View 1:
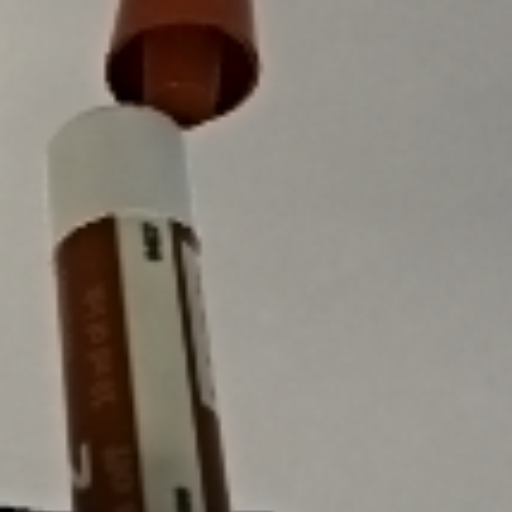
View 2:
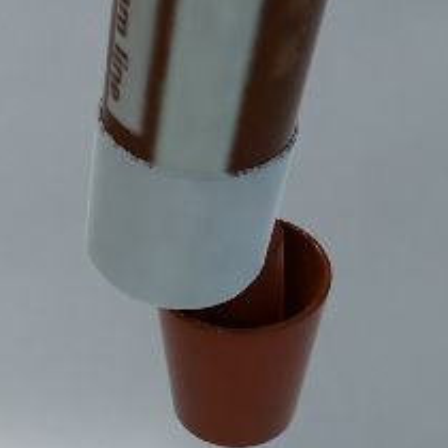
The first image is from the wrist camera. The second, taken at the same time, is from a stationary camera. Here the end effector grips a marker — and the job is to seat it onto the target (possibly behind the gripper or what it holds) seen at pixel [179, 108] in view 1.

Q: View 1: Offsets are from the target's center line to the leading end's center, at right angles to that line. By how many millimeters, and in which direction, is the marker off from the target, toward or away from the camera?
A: 4.7 mm away from the camera

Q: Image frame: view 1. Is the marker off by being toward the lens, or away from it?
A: Away from the lens, 4.7 mm.

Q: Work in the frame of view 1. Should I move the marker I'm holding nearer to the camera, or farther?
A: I should move it nearer.

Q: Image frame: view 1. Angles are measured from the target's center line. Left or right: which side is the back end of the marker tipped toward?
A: Right

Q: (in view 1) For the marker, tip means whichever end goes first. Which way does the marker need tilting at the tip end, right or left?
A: Right

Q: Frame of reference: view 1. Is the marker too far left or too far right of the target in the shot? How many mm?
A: Left, 7.7 mm
